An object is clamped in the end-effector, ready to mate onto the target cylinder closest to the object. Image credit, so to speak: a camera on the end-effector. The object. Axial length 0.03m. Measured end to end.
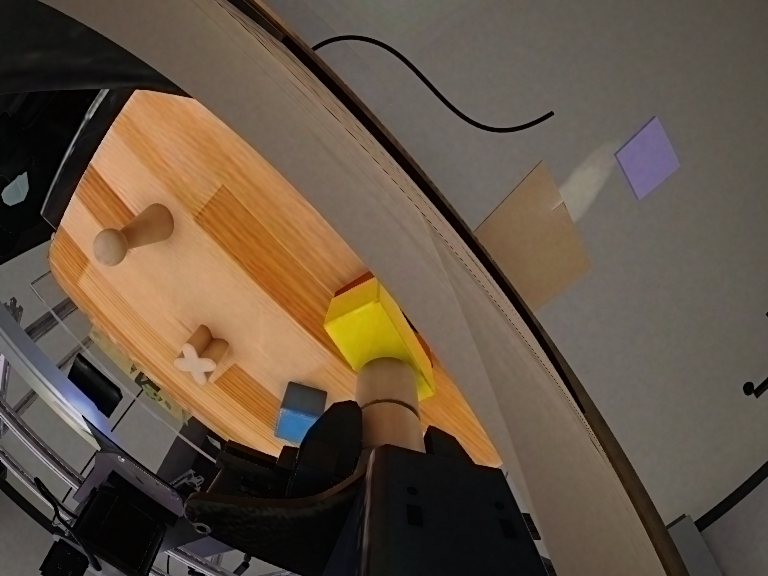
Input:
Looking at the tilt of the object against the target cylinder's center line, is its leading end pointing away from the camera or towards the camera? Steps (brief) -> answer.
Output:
If it were straight, the object would be seen about 47° from end-on
It's seen about 32° from end-on
Its tail end leans 47 - 32 = 15° towards the camera, so its leading end points away from the camera
So: Away
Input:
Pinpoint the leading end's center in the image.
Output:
[386, 432]
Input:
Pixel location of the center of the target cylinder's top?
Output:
[386, 423]
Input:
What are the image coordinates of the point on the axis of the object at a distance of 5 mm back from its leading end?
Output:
[386, 439]
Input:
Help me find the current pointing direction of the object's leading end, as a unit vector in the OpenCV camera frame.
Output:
[0.01, -0.16, 0.99]
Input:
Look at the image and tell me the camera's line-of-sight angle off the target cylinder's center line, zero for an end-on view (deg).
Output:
45
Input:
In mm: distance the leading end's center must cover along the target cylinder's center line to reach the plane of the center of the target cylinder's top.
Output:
5.2 mm
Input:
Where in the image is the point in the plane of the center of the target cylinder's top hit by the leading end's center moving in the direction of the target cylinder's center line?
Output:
[386, 424]
